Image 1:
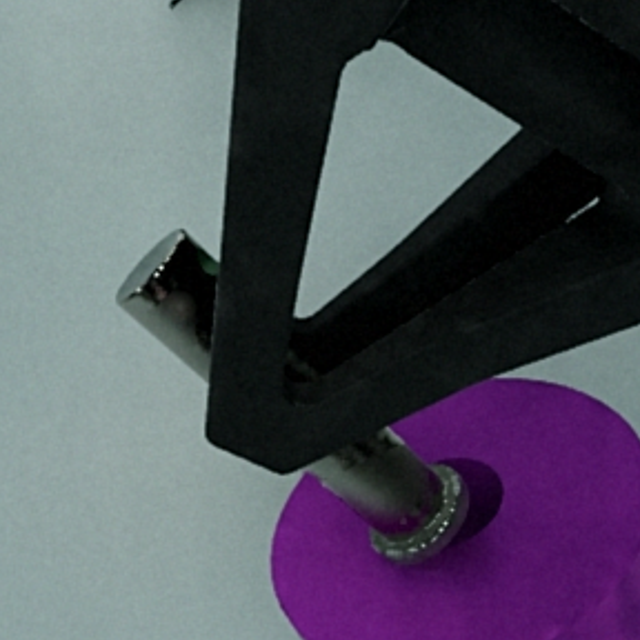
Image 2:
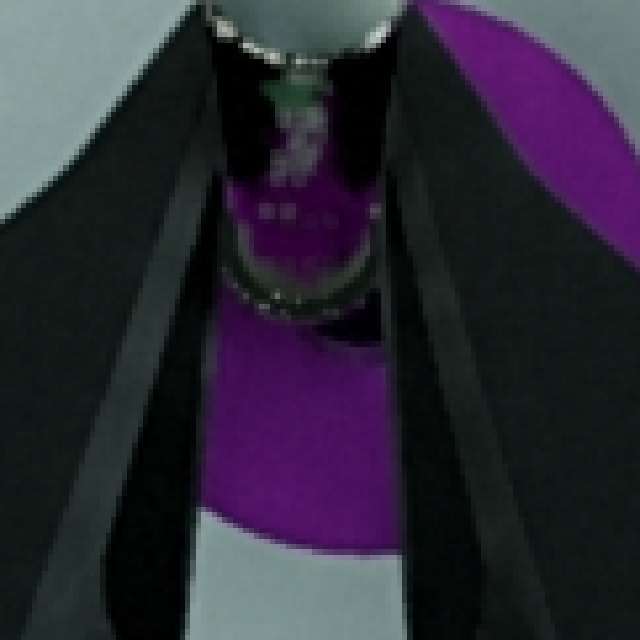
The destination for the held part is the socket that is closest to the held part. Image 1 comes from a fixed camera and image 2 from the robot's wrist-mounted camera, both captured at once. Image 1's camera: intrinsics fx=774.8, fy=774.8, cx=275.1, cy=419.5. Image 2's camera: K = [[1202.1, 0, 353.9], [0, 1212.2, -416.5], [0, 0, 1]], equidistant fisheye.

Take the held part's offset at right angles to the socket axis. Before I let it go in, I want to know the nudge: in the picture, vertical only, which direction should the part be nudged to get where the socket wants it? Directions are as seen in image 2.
Down

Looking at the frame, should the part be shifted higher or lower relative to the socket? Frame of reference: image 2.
Lower

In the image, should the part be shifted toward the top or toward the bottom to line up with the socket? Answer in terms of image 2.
Toward the bottom

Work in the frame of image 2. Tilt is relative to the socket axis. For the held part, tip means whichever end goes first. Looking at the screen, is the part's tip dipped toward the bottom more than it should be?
Yes

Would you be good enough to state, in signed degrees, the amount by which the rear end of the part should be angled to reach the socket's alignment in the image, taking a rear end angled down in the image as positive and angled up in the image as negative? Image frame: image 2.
+17°

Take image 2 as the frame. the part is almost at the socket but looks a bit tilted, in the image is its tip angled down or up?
its tip is angled down.

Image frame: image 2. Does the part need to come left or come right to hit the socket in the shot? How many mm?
Right, 8 mm

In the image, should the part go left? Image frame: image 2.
No
